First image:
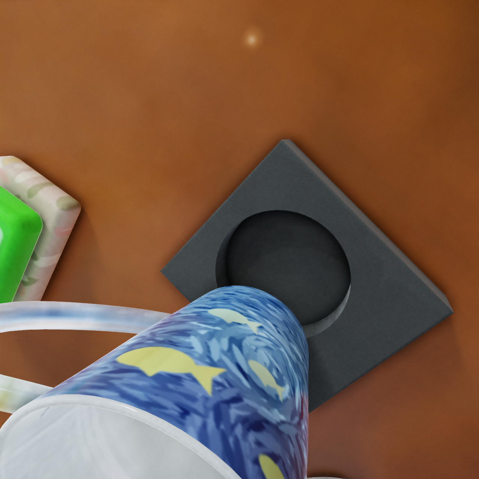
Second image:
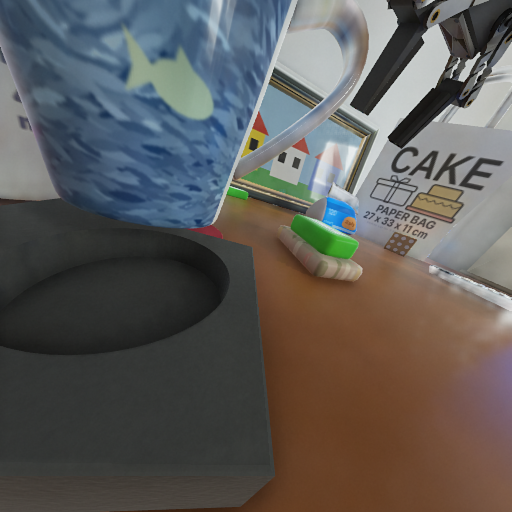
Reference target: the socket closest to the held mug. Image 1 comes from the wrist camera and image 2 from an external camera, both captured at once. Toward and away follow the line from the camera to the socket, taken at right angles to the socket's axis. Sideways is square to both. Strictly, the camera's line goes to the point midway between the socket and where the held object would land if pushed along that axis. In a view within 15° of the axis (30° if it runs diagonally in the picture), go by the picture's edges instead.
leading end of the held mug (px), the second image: [153, 208]
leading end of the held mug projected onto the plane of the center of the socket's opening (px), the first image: [252, 330]
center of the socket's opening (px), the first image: [279, 277]
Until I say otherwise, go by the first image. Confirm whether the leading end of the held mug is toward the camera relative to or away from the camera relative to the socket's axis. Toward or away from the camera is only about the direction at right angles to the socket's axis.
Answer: away
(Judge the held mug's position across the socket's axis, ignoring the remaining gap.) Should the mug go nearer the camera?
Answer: Yes
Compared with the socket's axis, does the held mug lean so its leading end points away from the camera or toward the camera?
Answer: toward
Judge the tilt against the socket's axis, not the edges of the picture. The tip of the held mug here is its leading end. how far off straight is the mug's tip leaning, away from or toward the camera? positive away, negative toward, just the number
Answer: -4.0°
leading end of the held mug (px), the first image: [246, 341]
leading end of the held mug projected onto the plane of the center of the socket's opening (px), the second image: [152, 230]
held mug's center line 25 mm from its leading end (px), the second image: [156, 155]
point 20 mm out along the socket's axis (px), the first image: [271, 291]
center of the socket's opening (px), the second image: [140, 264]
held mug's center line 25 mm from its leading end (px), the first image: [229, 370]
